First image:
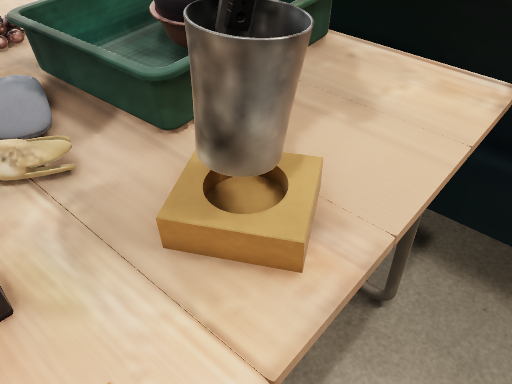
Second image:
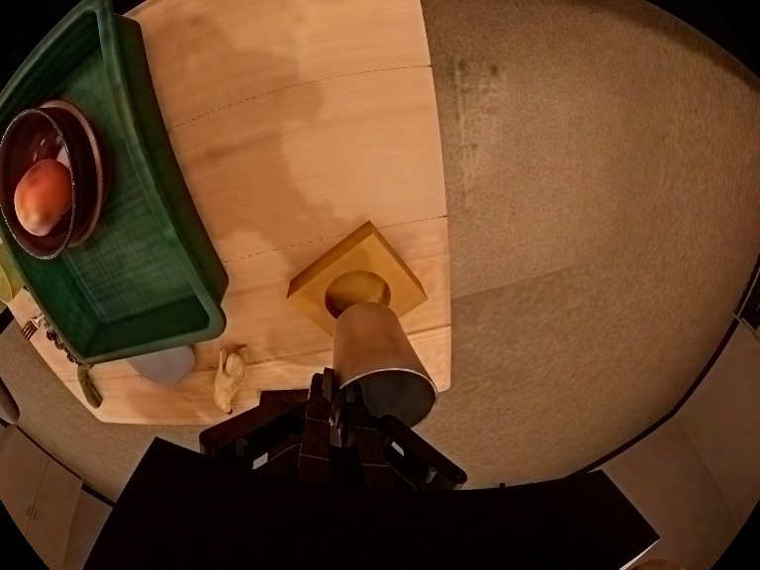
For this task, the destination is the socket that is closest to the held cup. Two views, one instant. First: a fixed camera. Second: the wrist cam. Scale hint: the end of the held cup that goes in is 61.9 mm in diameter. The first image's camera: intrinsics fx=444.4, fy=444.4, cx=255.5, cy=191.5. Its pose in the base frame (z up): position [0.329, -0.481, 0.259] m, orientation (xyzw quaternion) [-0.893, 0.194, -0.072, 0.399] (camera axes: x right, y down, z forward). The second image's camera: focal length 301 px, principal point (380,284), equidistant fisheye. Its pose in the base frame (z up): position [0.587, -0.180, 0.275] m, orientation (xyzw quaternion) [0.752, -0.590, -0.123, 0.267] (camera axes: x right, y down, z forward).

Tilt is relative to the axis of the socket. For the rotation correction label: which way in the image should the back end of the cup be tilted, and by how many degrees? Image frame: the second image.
Left, 2°
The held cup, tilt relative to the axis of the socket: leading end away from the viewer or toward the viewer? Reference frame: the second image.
Away
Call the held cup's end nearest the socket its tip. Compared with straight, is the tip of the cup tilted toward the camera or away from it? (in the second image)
The tip is tilted 6° away from the camera.
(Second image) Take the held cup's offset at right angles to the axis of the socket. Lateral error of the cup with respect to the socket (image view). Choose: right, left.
Right
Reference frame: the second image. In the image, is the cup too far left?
No
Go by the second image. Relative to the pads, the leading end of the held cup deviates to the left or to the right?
Left
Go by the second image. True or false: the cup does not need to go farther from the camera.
True
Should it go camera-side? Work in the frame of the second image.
Yes.
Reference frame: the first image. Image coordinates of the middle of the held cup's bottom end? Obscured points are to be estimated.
(239,152)
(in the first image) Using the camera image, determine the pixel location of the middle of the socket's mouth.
(245,183)
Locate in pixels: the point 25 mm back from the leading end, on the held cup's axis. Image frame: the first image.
(240,121)
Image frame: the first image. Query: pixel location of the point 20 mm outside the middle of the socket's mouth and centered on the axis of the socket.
(244,163)
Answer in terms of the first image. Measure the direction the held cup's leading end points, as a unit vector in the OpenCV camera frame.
[-0.08, 0.77, 0.63]
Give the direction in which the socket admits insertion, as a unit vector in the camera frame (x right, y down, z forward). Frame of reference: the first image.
[0.03, 0.74, 0.67]
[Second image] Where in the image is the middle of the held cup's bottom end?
(366,329)
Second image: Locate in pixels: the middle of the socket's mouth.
(357,299)
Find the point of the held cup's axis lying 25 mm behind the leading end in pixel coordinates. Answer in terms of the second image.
(370,346)
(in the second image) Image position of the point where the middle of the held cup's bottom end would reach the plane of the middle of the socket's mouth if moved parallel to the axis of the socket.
(363,304)
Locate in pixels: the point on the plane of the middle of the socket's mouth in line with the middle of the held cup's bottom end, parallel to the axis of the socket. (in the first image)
(241,191)
